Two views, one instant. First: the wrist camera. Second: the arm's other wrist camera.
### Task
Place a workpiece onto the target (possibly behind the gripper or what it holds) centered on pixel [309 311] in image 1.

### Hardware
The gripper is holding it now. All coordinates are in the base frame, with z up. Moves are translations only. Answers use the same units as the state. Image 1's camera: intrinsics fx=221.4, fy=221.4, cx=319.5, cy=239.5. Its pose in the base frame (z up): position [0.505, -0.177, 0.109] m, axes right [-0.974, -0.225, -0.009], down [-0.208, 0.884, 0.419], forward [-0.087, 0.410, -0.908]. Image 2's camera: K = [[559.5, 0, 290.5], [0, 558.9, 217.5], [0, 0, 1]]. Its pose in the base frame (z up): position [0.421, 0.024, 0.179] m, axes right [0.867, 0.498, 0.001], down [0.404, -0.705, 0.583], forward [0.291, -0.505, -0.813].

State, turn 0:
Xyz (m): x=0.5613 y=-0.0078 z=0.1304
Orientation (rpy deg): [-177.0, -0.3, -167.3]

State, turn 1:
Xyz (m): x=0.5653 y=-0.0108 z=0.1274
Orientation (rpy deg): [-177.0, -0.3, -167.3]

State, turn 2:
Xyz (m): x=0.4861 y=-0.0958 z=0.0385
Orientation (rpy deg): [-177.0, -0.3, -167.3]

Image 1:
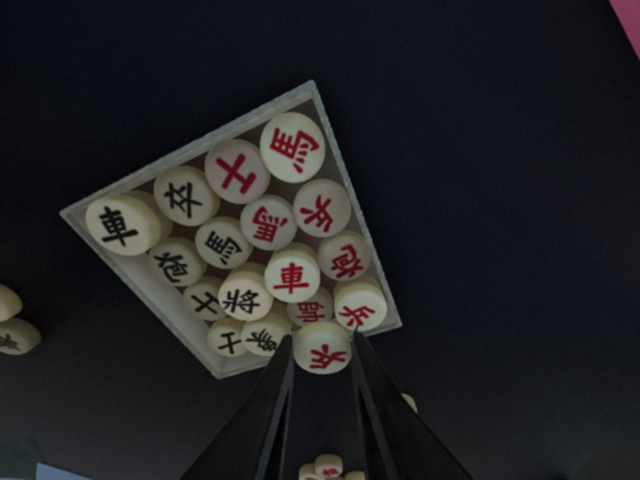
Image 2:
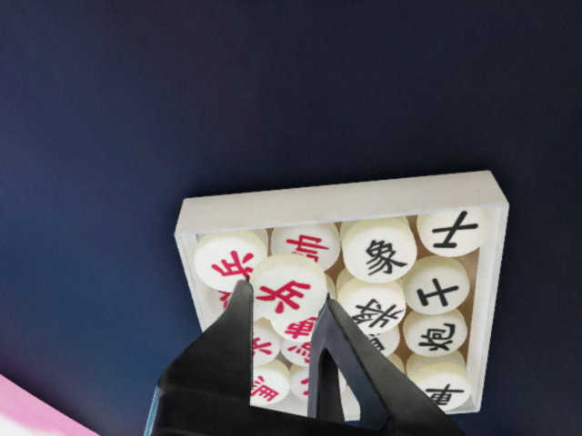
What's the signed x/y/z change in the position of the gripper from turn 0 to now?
x=-0.0752 y=-0.0880 z=-0.0919
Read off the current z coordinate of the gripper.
0.0385 m
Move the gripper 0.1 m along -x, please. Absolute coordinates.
x=0.3861 y=-0.0958 z=0.0385
